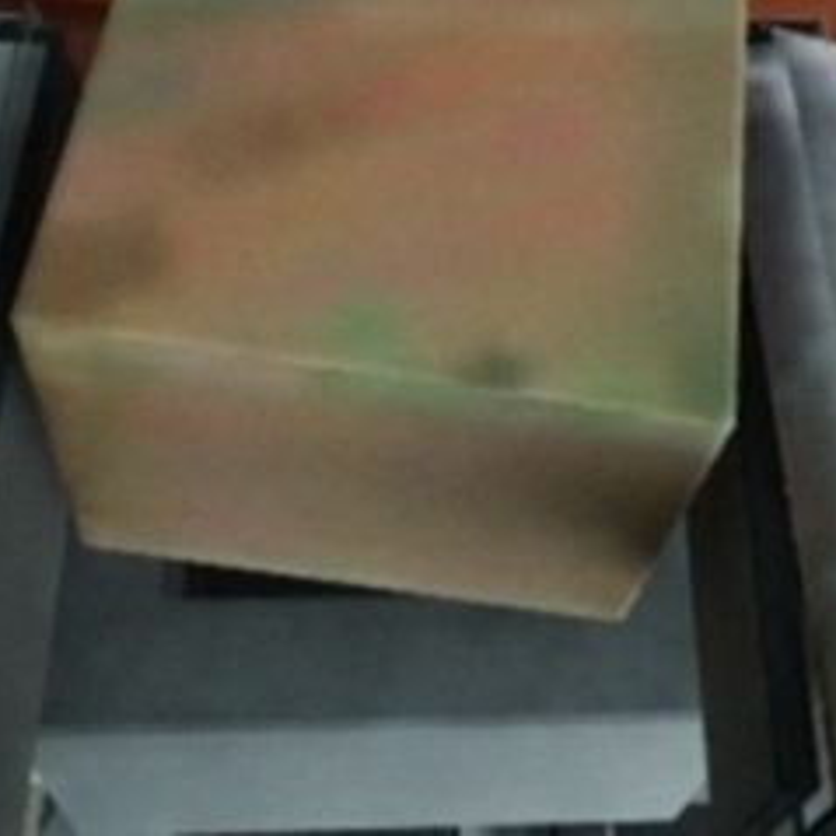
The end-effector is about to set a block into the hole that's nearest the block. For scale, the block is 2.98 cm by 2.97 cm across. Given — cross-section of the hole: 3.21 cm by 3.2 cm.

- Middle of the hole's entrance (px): (398, 369)
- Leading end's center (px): (395, 323)
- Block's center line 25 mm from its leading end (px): (421, 114)
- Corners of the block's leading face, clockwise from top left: (206, 73), (655, 140), (623, 624), (78, 547)
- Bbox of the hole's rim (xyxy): [158, 175, 623, 599]
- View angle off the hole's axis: 21.9°
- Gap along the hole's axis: 27.0 mm
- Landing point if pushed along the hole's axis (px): (387, 478)
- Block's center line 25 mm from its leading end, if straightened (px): (407, 109)
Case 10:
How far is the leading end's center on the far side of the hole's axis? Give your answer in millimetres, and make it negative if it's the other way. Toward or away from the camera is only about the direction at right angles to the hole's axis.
-8.1
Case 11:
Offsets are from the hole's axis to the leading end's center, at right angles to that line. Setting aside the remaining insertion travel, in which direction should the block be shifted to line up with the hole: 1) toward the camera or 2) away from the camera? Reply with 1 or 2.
2
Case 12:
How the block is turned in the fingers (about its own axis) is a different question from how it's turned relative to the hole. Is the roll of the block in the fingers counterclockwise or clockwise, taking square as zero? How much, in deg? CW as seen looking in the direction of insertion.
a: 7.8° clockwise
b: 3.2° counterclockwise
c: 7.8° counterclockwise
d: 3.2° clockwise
a
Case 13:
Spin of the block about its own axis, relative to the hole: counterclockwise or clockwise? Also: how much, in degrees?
Clockwise, 8.0°
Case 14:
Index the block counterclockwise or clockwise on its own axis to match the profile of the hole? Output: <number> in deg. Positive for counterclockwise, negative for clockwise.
8.0
